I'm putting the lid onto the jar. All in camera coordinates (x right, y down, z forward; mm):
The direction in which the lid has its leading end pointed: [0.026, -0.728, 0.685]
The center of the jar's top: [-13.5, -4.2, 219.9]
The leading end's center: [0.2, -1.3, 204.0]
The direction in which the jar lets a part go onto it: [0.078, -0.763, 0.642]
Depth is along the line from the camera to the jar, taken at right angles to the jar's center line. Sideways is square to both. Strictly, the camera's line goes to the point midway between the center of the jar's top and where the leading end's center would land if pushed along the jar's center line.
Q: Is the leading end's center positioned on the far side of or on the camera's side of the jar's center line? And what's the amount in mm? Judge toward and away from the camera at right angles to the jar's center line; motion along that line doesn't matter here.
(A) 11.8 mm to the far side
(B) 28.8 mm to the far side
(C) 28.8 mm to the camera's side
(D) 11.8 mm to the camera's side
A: D
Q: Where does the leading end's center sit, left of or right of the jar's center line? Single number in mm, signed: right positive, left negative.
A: 13.4
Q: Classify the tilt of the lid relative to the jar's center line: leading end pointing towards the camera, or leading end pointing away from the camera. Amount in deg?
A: 3° away
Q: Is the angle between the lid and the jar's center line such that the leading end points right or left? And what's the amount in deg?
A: 3° left
